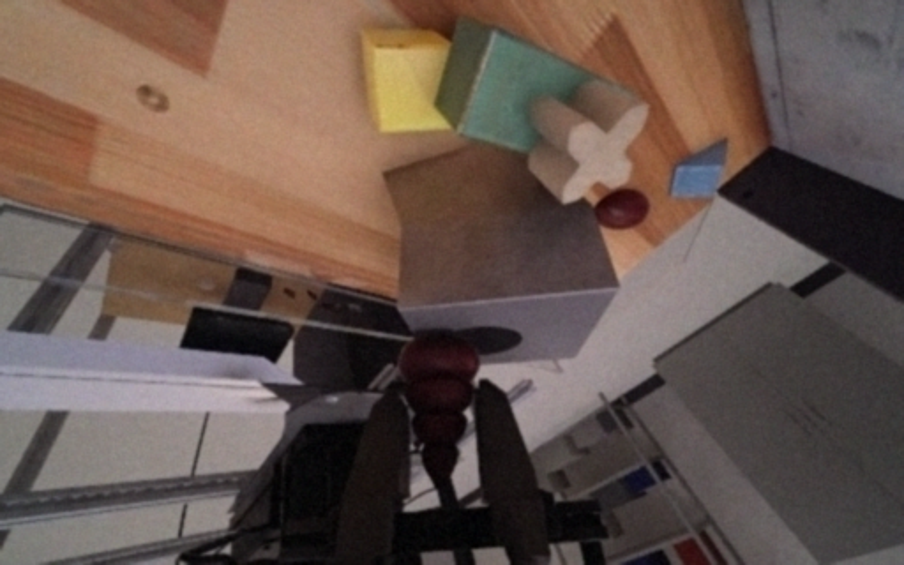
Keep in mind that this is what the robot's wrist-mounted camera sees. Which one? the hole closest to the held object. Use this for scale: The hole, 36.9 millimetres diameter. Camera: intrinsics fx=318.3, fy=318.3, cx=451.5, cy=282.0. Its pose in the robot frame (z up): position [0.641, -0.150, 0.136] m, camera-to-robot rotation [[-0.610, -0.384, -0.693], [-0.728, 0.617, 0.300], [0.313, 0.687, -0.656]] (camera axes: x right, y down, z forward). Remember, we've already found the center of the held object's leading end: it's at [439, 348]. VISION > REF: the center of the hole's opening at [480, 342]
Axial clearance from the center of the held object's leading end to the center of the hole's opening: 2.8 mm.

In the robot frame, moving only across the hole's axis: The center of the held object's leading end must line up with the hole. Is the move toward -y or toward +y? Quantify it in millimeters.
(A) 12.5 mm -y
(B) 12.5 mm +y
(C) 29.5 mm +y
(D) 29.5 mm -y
A

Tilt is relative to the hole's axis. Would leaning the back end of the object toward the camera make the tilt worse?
Yes

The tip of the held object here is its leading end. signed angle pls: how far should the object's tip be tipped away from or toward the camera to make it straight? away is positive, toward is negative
-8°

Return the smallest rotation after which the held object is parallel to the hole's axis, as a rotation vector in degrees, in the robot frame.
[-5, -6, 2]

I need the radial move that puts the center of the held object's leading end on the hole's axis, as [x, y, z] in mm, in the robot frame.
[-13.3, -12.5, 4.7]

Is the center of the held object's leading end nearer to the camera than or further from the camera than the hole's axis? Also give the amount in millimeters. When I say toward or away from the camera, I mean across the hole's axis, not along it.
Can't tell exactly from this view: probably between 7.0 mm nearer and 3.0 mm further. I'd look again from closer, or from another side.

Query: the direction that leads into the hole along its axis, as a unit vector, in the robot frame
[0.00, -0.36, -0.93]

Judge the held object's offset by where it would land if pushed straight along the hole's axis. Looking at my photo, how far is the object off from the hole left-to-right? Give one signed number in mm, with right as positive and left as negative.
-18.6 mm

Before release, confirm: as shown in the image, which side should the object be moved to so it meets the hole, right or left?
Right

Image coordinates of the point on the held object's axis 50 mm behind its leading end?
[439, 482]

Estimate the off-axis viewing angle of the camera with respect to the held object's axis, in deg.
63 degrees

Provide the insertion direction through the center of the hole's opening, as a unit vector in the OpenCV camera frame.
[-0.03, -0.86, 0.51]

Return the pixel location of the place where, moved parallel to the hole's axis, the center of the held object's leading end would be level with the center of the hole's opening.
[438, 342]

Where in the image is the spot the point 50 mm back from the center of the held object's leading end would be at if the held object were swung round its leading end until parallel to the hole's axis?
[440, 483]

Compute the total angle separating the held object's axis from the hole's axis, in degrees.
8 degrees
